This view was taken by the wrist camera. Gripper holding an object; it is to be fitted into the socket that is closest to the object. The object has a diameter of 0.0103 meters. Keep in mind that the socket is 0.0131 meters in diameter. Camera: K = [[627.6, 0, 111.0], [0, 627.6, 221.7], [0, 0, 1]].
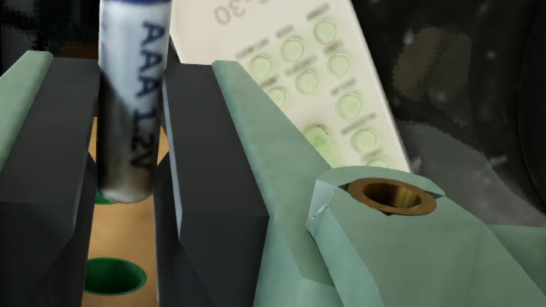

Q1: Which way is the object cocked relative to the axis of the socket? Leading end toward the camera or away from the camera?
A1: Away
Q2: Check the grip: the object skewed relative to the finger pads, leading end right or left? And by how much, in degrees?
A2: 0 degrees
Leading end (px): [124, 190]
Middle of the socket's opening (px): [107, 275]
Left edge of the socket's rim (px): [71, 273]
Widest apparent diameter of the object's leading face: 60 px
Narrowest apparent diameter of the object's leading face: 32 px
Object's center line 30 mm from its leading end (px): [135, 16]
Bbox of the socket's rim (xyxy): [71, 259, 142, 293]
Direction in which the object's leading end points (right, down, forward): [-0.04, 0.81, 0.59]
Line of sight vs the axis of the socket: 61 degrees
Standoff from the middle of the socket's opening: 16.6 mm
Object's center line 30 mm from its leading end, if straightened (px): [134, 7]
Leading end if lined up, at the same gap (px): [110, 190]
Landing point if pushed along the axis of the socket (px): [120, 274]
